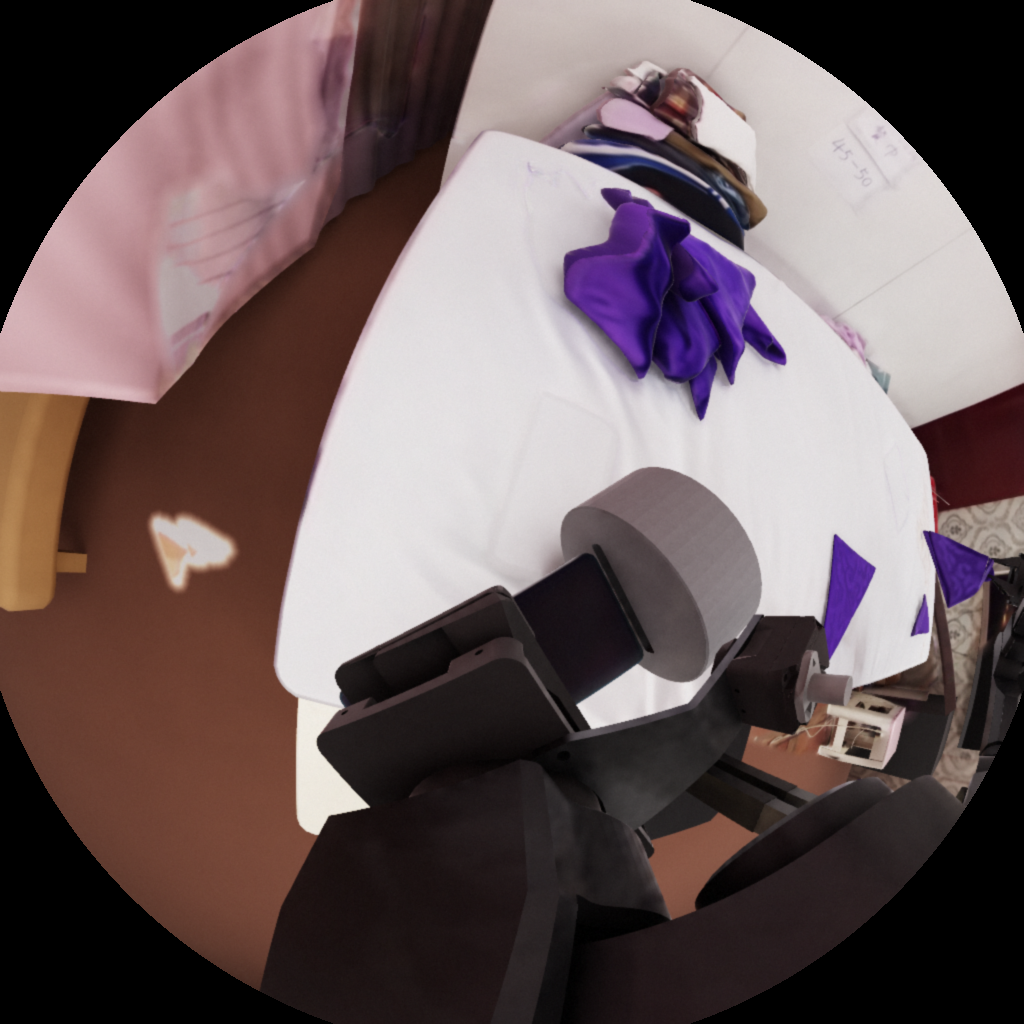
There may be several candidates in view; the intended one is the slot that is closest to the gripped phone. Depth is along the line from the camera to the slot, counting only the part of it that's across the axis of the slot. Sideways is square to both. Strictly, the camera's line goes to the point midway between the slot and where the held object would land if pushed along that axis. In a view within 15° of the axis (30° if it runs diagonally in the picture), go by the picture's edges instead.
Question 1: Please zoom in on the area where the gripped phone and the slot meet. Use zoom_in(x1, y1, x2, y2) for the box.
zoom_in(500, 490, 720, 710)
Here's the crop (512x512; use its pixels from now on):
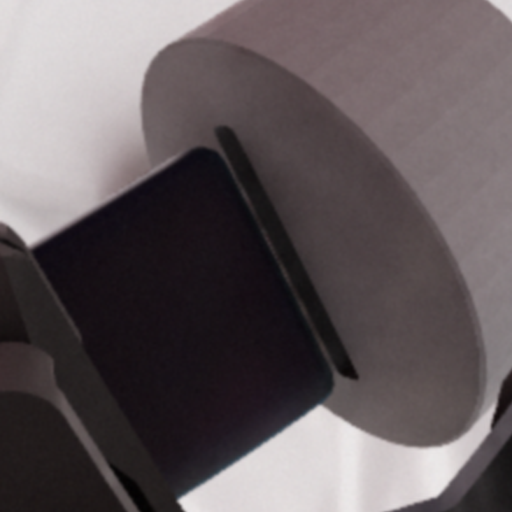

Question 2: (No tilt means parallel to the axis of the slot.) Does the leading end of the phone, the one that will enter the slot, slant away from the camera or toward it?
toward

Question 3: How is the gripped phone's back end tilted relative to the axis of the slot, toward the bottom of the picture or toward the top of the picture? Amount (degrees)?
Up, 3°

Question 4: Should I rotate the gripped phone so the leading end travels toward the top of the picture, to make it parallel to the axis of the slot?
Yes

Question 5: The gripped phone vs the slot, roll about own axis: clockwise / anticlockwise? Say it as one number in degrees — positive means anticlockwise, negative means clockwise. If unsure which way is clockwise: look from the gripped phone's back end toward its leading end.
-2
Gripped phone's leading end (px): x=278, y=269
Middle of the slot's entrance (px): x=290, y=259
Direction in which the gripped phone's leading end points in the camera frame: [0.86, -0.49, 0.16]
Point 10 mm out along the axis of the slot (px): x=259, y=284
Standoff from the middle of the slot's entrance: 3.9 mm
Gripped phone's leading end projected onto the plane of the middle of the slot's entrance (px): x=290, y=259
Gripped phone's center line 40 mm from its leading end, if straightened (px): x=142, y=370
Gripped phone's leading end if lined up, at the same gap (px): x=278, y=269
